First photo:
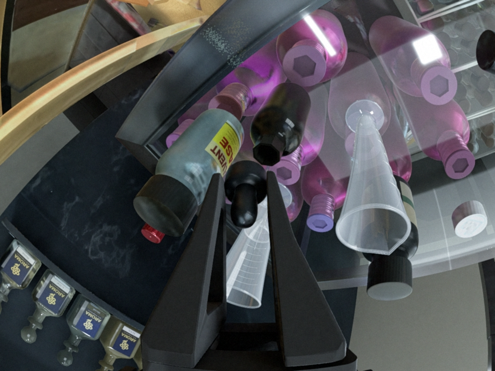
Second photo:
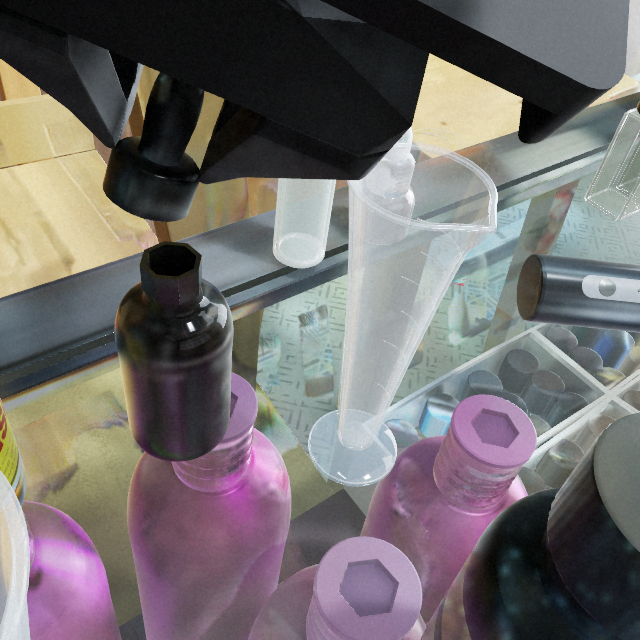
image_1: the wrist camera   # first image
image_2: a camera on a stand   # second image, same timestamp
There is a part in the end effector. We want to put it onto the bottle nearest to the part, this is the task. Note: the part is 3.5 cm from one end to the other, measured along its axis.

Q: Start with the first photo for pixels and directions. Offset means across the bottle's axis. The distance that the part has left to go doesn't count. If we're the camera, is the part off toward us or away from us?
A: away from us

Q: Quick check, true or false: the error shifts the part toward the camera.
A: False
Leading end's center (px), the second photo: [146, 200]

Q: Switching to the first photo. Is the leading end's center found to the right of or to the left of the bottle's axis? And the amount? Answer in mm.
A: 4.5 mm left
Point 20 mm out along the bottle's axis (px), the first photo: [255, 177]
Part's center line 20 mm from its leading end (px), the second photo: [167, 129]
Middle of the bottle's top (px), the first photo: [266, 154]
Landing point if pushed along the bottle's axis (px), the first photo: [257, 155]
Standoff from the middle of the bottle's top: 19.9 mm
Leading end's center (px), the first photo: [246, 177]
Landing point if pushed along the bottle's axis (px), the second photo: [151, 260]
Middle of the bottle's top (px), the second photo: [171, 259]
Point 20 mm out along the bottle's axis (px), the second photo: [167, 199]

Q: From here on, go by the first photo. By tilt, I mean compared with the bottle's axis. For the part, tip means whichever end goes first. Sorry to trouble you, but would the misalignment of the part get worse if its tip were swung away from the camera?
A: Yes

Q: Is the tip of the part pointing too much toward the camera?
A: No

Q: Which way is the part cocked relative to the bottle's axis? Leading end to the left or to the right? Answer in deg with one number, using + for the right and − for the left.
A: -12

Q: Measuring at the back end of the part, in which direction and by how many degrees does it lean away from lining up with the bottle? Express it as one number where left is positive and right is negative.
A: -12°
